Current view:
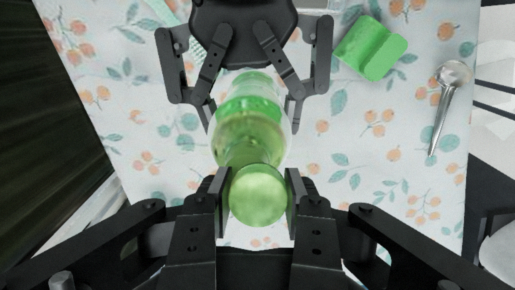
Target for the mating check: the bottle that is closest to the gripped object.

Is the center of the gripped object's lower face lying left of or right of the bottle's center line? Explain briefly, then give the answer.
Leading end at (258, 188), bottle at (245, 174)
Gap along the axis ≈ 4.5 mm
Pushed straight on, it lands at (258, 184)
Its miss has a component of 13.0 px right
Scale that way ≈ 1.77 px/mm
Offset = 13.0 / 1.77 = 7.3 mm
So: right

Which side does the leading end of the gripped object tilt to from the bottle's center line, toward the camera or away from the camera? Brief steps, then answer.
If it were straight, the gripped object would be seen about 31° from end-on
It's seen about 21° from end-on
Its rear end leans 31 - 21 = 10° toward the camera, so its leading end points away from the camera
So: away

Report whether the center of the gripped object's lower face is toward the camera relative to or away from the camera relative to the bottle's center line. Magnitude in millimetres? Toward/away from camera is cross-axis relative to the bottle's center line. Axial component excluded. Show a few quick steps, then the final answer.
Leading end at (258, 188), bottle at (245, 174)
Gap along the axis ≈ 4.5 mm
Pushed straight on, it lands at (258, 184)
Its miss has a component of 8.6 px away from the camera
Scale that way ≈ 1.55 px/mm
Offset = 8.6 / 1.55 = 5.5 mm
So: 5.5 mm away

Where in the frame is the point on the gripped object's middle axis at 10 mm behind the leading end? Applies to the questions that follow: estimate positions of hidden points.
(258, 195)

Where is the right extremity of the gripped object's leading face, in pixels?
(285, 190)

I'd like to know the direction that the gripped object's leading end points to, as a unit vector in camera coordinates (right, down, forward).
[0.01, -0.21, 0.98]

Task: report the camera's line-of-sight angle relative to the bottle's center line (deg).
29

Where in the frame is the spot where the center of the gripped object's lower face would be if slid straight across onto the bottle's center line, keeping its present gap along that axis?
(245, 178)

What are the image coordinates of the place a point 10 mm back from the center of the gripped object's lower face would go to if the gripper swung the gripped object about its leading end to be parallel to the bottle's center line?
(257, 198)

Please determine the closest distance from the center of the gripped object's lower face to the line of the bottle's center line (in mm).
9.2
